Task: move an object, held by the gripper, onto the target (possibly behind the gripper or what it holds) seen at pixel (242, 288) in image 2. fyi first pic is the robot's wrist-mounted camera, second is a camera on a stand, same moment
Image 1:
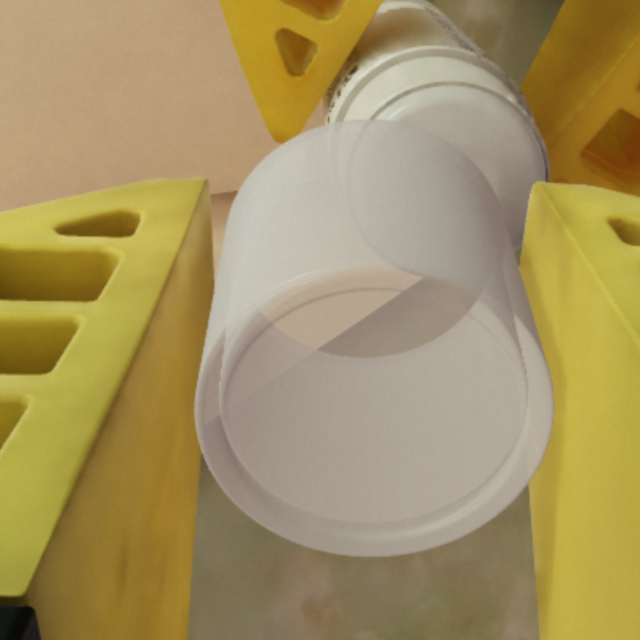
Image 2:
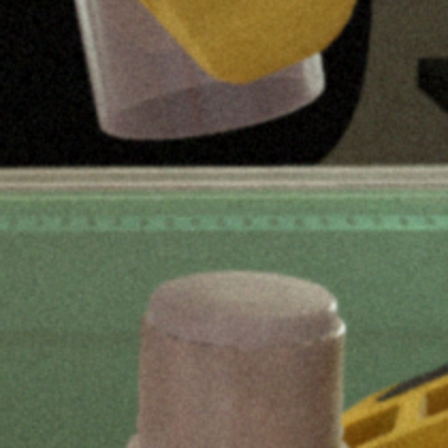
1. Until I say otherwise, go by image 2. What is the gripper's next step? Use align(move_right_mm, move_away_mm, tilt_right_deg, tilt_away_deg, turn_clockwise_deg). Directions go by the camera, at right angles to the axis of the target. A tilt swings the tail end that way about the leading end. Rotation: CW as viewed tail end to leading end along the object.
align(3.8, -8.6, 11, 4, 0)
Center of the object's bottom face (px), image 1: [365, 247]
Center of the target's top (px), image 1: [448, 189]
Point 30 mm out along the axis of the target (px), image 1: [484, 281]
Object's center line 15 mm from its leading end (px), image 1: [369, 337]
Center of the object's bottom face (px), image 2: [211, 107]
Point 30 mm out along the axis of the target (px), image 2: [248, 15]
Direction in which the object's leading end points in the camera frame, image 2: [0.19, 0.94, 0.28]
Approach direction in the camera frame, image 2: [0.00, 0.97, 0.24]
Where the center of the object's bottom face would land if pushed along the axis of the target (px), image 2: [209, 268]
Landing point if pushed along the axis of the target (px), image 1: [359, 195]
